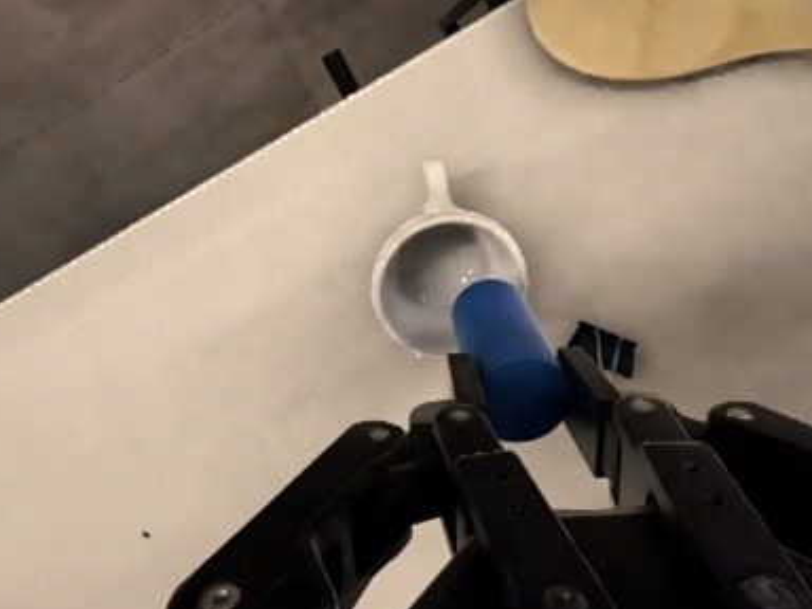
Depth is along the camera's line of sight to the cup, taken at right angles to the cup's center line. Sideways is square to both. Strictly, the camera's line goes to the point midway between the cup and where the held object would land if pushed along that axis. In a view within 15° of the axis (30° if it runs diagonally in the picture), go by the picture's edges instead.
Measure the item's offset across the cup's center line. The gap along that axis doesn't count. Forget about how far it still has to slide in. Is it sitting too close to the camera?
No
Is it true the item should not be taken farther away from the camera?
Yes
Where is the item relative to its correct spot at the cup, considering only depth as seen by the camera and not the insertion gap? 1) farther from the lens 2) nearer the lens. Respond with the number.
1
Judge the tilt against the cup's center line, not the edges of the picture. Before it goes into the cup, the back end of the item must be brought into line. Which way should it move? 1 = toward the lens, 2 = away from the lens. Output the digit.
1
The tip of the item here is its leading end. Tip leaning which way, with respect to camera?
Toward the camera.
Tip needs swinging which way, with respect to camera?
Away from the camera.
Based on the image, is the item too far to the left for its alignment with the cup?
No
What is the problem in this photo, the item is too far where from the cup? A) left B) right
B
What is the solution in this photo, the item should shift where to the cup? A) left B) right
A
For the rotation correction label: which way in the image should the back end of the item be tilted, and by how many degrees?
Right, 4°
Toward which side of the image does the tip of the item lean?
Right
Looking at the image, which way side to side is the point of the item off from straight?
Right
